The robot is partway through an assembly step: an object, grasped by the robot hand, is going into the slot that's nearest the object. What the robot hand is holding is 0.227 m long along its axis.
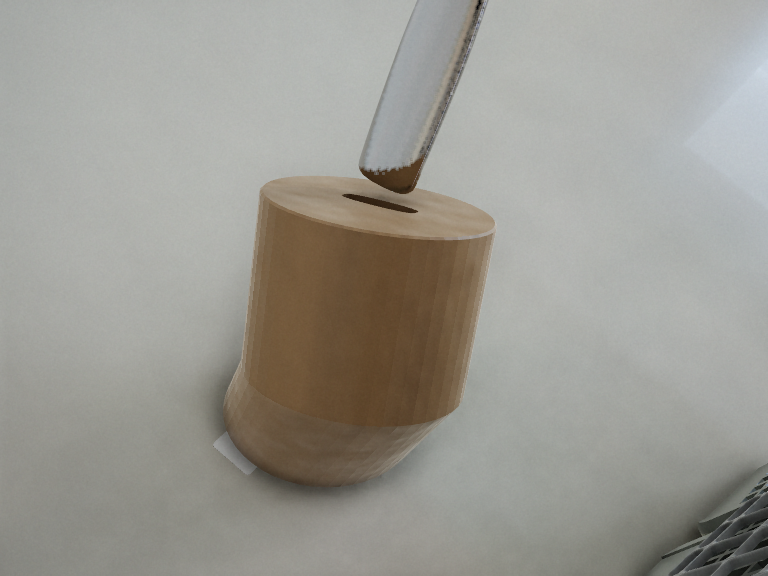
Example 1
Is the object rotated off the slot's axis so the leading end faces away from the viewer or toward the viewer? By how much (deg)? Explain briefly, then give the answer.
If it were straight, the object would be seen about 79° from end-on
It's seen about 73° from end-on
Its rear end leans 79 - 73 = 6° toward the viewer, so its leading end points away from the viewer
Answer: 6° away
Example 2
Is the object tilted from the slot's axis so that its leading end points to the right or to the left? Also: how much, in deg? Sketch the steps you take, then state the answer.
Leading end at [382, 184]
30 mm back along its center line: [420, 83]
If it were straight, that would be at [399, 76]
The difference has a component of 22.0 px to the right
At about 3.7 px/mm, that's 22.0 / 3.7 = 5.9 mm
Its rear end leans asin(5.9 / 30) = 11° that way, so its leading end points to the left
Answer: 11° left
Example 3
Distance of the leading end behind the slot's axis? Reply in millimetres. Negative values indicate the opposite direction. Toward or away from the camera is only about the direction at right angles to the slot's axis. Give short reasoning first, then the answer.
Leading end at [382, 184], slot at [379, 203]
Gap along the axis ≈ 3.5 mm
Pushed straight in, it lands at [381, 196]
Its miss has a component of 7.2 px away from the viewer
Scale that way ≈ 0.75 px/mm
Offset = 7.2 / 0.75 = 9.6 mm
Answer: 9.6
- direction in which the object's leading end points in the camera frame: [-0.34, 0.85, 0.40]
